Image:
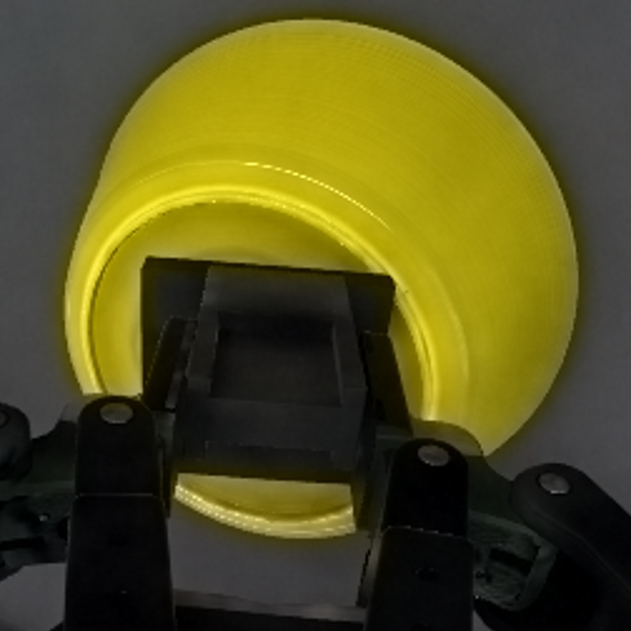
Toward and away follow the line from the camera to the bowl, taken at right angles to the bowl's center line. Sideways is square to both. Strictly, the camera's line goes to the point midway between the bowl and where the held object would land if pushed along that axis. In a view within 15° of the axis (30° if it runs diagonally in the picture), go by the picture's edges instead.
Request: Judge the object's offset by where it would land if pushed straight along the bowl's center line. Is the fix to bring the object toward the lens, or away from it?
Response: Away from the lens, 13.2 mm.
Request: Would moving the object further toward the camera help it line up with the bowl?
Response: No
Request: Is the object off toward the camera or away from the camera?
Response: toward the camera
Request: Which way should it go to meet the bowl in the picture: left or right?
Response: Left
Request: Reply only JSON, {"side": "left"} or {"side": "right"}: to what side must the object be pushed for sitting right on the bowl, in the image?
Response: {"side": "left"}
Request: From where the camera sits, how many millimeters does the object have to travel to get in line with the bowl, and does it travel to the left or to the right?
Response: 3.6 mm, to the left
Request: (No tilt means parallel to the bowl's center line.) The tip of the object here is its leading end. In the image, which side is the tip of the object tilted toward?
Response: Left
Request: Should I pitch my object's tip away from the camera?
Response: No.
